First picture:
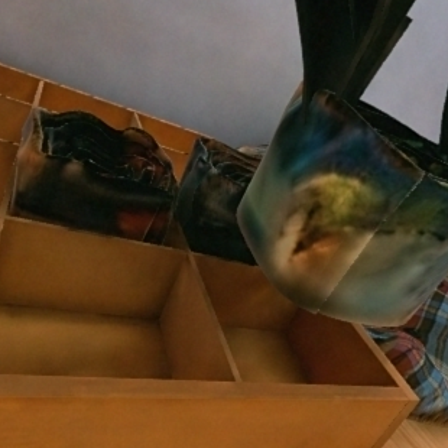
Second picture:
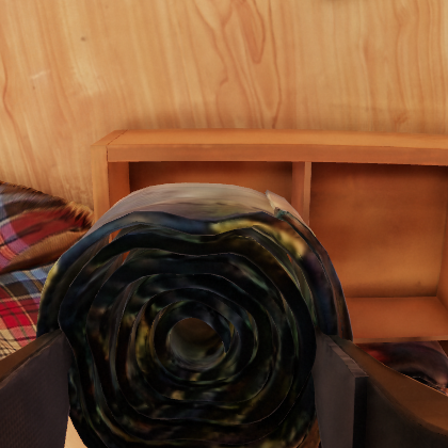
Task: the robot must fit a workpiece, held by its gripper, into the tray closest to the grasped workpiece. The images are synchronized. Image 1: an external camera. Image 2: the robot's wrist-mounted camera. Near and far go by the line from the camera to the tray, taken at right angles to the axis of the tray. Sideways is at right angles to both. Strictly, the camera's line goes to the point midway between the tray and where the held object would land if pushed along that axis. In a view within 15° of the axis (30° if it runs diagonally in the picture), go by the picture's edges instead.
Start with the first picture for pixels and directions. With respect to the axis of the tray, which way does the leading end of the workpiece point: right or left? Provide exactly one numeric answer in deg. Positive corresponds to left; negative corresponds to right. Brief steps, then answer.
Leading end at (321, 258)
50 mm back along its center line: (384, 161)
If it were straight, that would be at (379, 157)
The difference has a component of 6.3 px right
At about 2.56 px/mm, that's 6.3 / 2.56 = 2.5 mm
Its back end leans asin(2.5 / 50) = 3° that way, so its leading end points left
=> 3
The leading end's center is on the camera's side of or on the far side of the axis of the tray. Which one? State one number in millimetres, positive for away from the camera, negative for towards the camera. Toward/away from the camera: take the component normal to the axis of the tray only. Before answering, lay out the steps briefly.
The first picture: leading end at (321, 258), tray at (289, 316)
The second picture: leading end at (202, 289), tray at (206, 255)
Let g be the gap along the axis, d the offset away from the first picture's camera, and s the offset to the right in the first picture
s ≈ -0.7 mm
In the first picture it looks 29.5 mm out along the axis: 0.87 g + 0.49 d = 29.5
In the second picture it looks 0.4 mm across the axis (right is positive): -0.57 d - 0.82 s = 0.4
Solving: g = 33.7 mm, d = 0.3 mm
=> 0.3
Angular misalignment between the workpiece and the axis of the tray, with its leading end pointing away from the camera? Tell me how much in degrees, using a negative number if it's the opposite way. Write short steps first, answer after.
If it were straight, the workpiece would be seen about 70° from end-on
It's seen about 65° from end-on
Its back end leans 70 - 65 = 5° towards the camera, so its leading end points away from the camera
=> 5
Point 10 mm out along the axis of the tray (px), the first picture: (298, 300)
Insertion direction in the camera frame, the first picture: [-0.41, 0.84, 0.36]
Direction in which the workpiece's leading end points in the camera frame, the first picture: [-0.42, 0.79, 0.44]
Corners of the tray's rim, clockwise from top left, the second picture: (106, 160), (305, 160), (296, 339), (119, 337)
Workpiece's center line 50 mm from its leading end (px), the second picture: (196, 348)
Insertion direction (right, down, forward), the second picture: [0.03, -0.32, 0.95]
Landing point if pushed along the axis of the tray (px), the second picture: (207, 256)
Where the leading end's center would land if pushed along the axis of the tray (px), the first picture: (288, 315)
